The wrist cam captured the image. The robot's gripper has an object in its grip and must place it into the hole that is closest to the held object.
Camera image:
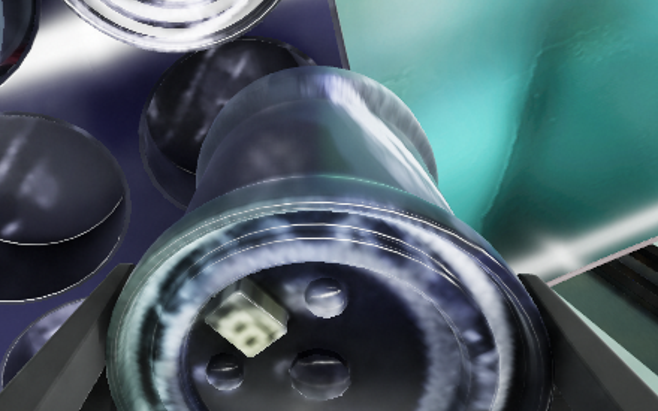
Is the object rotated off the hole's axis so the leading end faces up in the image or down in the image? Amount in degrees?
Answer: up, 2 deg

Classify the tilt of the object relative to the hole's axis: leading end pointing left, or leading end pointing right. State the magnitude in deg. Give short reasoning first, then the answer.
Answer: Leading end at [313, 172]
50 mm back along its center line: [317, 290]
If it were straight, that would be at [394, 278]
The difference has a component of 72.5 px left
At about 4.48 px/mm, that's 72.5 / 4.48 = 16.2 mm
Its rear end leans asin(16.2 / 50) = 19° that way, so its leading end points right
Answer: right, 19 deg
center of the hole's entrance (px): [243, 132]
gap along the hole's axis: 35.5 mm
